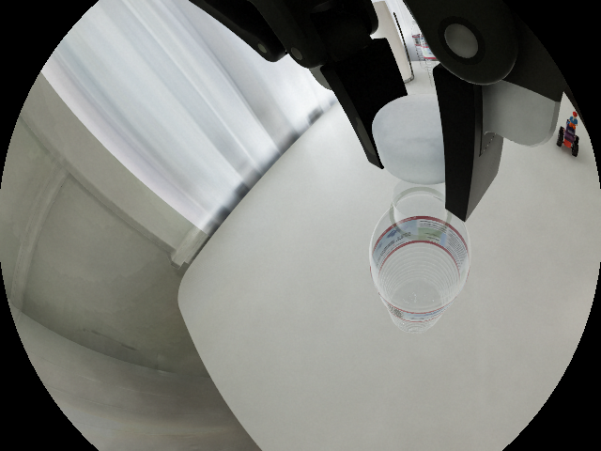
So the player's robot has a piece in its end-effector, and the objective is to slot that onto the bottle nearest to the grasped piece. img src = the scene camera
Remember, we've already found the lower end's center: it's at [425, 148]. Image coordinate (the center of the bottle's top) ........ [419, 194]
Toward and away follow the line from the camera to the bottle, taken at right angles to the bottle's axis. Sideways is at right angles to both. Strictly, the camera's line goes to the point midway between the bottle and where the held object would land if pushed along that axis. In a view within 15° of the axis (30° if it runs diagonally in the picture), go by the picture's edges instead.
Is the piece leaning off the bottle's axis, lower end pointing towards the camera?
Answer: No
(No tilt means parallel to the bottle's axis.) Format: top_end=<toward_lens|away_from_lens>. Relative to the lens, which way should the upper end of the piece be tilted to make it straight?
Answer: top_end=away_from_lens
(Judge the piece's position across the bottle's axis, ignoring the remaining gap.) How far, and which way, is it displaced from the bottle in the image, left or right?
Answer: 3.5 mm right
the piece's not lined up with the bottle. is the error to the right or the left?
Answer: to the right
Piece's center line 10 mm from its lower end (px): [421, 120]
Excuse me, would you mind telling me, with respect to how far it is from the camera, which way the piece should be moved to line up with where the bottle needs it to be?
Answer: Farther from the camera
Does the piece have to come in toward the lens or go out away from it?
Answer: out
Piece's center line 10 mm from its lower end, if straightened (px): [421, 118]
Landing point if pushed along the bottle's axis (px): [428, 201]
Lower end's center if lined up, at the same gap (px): [413, 142]
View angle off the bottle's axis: 41 degrees
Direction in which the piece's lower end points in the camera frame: [0.50, 0.49, 0.71]
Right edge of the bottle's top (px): [447, 194]
